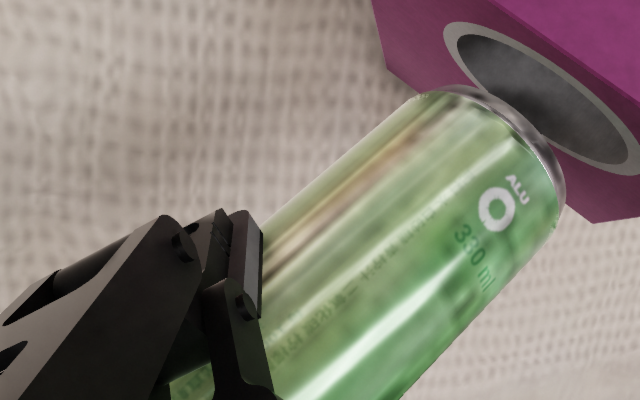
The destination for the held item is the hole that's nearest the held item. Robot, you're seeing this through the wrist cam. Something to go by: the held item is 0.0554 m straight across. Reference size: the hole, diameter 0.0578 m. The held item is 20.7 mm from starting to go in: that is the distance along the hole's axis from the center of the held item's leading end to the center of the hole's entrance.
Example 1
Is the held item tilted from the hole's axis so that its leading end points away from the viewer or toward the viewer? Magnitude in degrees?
23° away
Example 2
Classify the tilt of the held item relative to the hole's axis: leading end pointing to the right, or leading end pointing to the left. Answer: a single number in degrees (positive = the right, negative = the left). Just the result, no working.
6
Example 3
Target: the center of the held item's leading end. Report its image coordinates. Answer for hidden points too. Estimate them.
[489, 156]
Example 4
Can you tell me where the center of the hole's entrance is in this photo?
[537, 101]
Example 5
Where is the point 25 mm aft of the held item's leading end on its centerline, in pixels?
[432, 210]
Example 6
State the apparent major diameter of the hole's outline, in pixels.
206
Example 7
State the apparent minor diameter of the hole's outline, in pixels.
58
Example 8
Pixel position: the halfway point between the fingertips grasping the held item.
[281, 334]
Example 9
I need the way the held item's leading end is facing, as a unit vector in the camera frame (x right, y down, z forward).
[0.72, -0.62, 0.32]
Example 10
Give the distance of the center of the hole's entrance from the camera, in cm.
19.6 cm
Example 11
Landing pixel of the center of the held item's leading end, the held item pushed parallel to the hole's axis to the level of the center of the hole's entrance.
[536, 100]
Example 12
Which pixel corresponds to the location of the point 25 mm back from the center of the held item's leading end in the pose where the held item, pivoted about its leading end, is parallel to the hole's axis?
[434, 224]
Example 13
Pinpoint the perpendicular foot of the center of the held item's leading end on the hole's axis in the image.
[491, 157]
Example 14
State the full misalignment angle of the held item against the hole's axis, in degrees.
24
